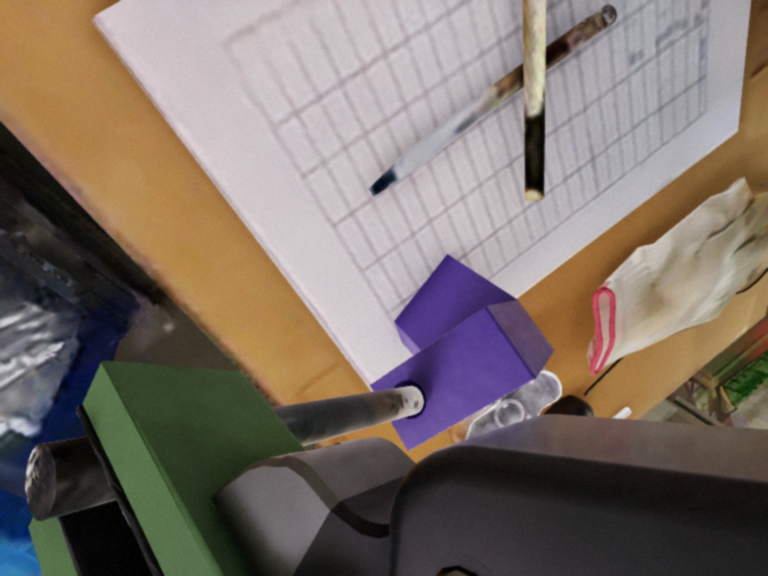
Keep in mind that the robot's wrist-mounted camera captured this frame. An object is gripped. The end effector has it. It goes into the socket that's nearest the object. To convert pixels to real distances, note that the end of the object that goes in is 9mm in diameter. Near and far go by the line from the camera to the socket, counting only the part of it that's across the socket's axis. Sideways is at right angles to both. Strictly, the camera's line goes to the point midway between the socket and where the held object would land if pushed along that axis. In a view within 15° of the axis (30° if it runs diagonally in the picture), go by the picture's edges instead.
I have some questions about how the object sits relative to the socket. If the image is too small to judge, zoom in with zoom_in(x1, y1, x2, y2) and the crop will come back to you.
zoom_in(350, 330, 460, 440)
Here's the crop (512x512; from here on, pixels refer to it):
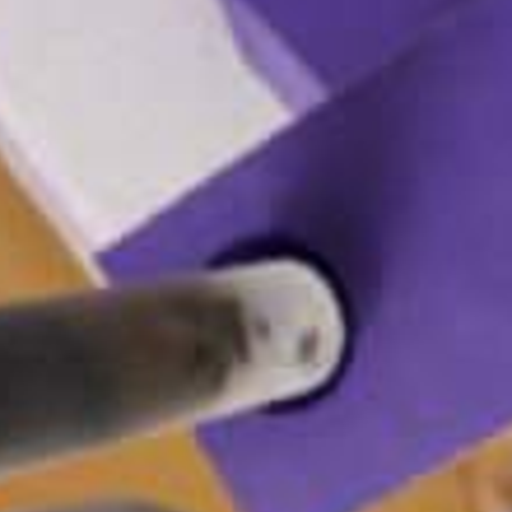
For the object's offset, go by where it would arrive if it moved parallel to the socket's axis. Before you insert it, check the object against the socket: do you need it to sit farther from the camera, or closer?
Farther
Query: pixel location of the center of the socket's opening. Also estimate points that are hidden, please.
(271, 323)
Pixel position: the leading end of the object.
(286, 325)
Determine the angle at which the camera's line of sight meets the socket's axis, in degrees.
28
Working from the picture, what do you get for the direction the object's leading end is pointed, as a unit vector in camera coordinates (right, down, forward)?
[0.51, 0.12, 0.85]
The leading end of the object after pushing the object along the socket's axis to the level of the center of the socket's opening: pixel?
(302, 315)
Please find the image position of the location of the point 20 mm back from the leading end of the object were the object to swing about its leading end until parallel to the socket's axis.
(156, 406)
